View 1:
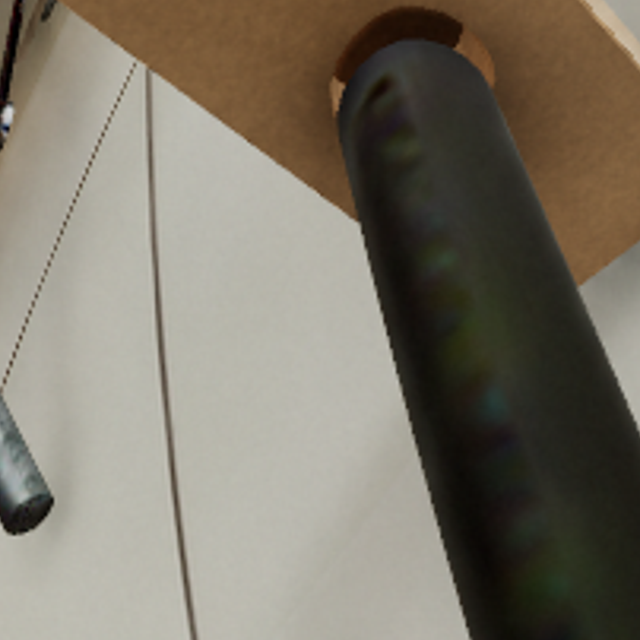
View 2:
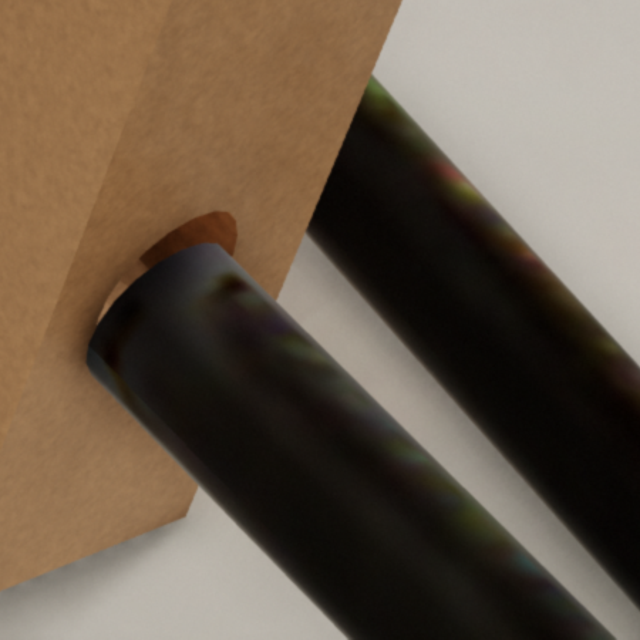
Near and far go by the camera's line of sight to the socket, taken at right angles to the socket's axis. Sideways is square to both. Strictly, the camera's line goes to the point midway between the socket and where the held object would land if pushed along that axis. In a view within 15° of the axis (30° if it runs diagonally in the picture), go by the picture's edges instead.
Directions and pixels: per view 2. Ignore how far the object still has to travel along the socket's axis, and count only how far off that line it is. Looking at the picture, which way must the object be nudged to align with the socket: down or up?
Up

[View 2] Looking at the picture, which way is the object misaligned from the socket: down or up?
Down
